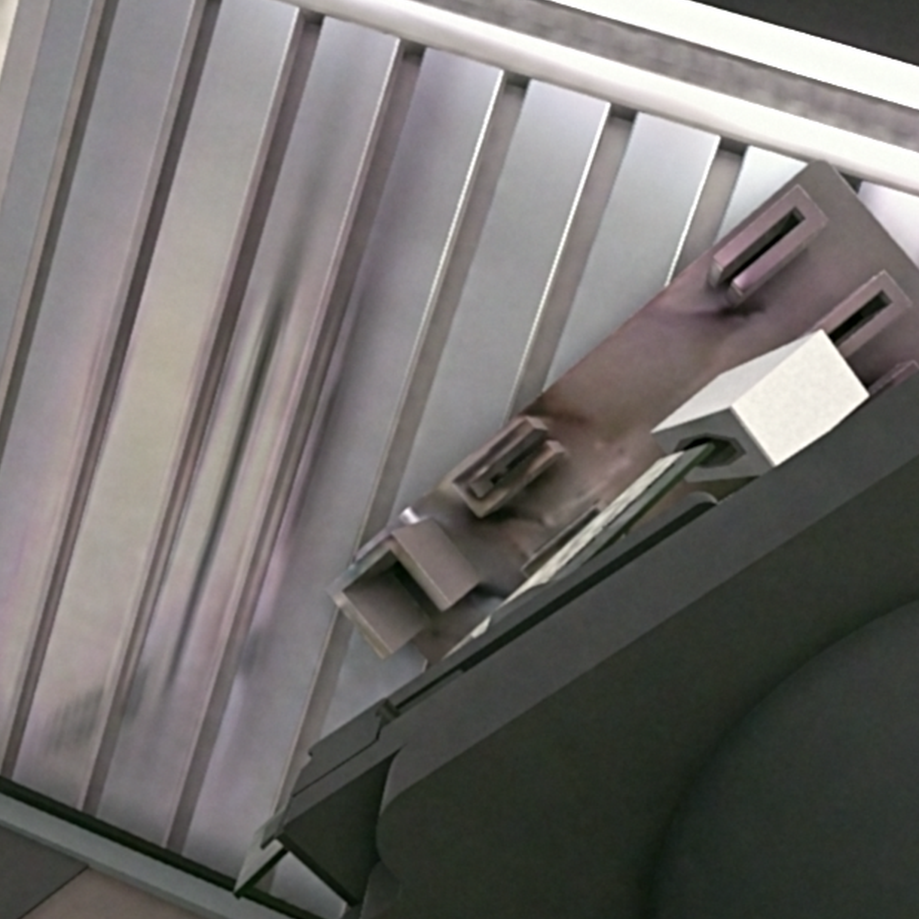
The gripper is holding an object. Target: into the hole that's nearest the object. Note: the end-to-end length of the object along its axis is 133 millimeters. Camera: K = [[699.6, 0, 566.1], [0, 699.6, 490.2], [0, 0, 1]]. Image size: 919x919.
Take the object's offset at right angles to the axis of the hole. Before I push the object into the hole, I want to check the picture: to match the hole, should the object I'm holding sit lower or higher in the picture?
lower
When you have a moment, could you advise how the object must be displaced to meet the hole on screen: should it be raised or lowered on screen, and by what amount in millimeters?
Lowered, 3 mm
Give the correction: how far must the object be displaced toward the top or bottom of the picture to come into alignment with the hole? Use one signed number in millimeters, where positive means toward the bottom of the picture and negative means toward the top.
+3 mm
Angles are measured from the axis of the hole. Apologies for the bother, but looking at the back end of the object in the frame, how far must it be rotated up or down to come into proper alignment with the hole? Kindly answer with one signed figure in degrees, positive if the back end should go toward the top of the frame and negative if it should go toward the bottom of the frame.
+2.8°
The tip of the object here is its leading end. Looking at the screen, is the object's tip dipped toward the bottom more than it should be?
No
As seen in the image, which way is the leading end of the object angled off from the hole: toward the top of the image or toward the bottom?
top
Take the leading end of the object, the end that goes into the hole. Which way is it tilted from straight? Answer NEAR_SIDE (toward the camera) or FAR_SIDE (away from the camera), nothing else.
FAR_SIDE
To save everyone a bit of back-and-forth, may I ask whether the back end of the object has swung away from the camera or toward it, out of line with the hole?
Toward
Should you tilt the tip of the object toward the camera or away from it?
toward
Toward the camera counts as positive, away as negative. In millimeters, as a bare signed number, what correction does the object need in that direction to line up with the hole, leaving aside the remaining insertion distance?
-14
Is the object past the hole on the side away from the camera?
No
